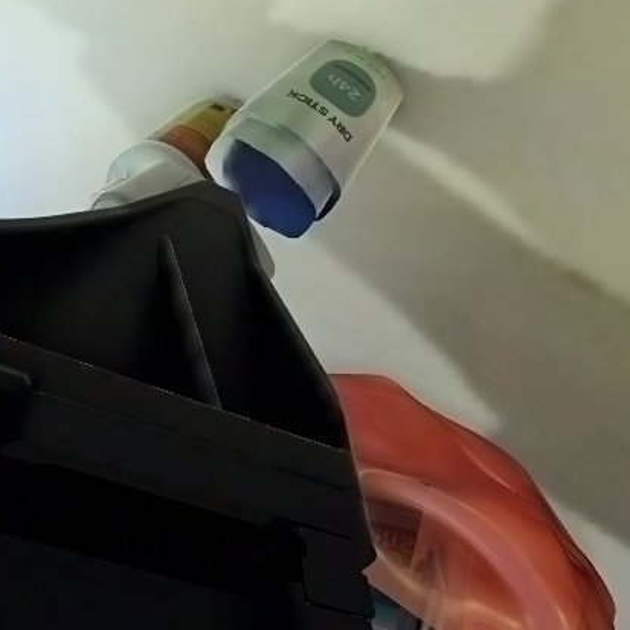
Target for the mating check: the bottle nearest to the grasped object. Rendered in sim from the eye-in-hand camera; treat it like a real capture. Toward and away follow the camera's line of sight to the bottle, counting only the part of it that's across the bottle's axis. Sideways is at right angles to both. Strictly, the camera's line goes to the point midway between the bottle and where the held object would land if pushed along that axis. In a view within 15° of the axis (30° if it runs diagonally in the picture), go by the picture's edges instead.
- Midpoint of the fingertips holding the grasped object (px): (188, 228)
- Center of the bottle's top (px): (257, 186)

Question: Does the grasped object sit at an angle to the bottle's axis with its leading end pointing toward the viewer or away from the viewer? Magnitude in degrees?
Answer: Away, 8.7°
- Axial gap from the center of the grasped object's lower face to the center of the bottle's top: 32.0 mm
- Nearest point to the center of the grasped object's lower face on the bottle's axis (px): (208, 241)

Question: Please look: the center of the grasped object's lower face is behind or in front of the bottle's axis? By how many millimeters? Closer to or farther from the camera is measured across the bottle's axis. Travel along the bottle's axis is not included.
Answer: In front, 0.6 mm
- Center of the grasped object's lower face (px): (201, 231)
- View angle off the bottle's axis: 40.2°
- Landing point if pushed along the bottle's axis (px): (251, 178)
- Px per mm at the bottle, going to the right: 3.2
